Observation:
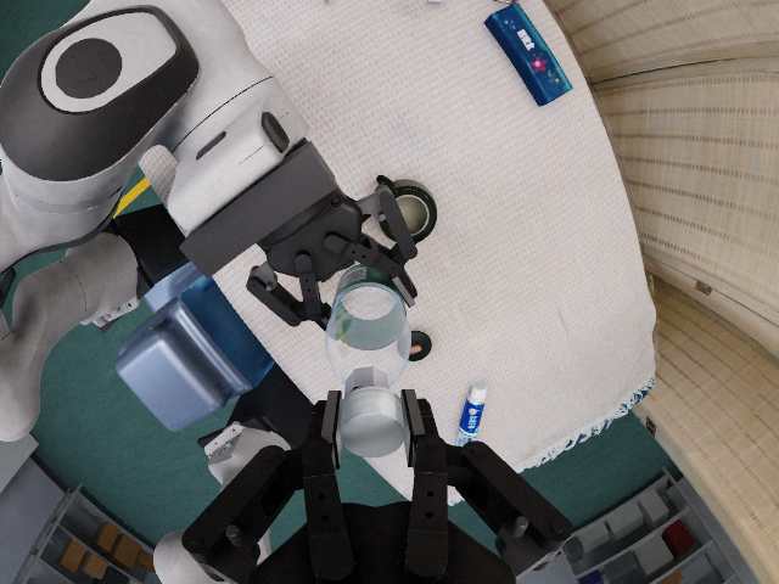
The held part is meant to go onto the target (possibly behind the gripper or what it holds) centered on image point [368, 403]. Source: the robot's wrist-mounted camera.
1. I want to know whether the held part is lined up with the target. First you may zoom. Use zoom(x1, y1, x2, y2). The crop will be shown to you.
zoom(320, 350, 450, 480)
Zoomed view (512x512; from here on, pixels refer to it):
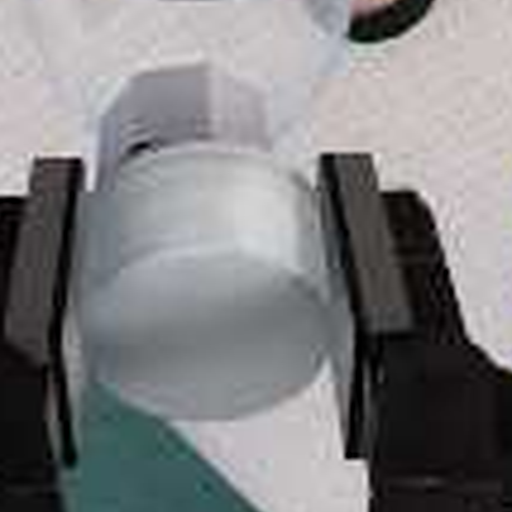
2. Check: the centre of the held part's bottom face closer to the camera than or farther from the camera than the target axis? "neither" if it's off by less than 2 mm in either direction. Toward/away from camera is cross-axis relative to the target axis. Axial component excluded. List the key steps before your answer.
Leading end at (203, 233), target at (189, 208)
Gap along the axis ≈ 6.5 mm
Pushed straight on, it lands at (202, 203)
Its miss has a component of 4.9 px closer to the camera
Scale that way ≈ 5.38 px/mm
Offset = 4.9 / 5.38 = 0.9 mm
=> neither
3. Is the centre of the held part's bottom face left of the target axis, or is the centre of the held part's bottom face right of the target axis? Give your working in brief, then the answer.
Leading end at (203, 233), target at (189, 208)
Gap along the axis ≈ 6.5 mm
Pushed straight on, it lands at (202, 203)
Its miss has a component of 13.3 px right
Scale that way ≈ 7.11 px/mm
Offset = 13.3 / 7.11 = 1.9 mm
=> Right
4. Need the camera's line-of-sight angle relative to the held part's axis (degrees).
41
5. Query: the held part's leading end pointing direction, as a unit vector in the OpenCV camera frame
[-0.06, -0.37, 0.93]
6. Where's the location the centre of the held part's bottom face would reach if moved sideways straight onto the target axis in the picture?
(189, 238)
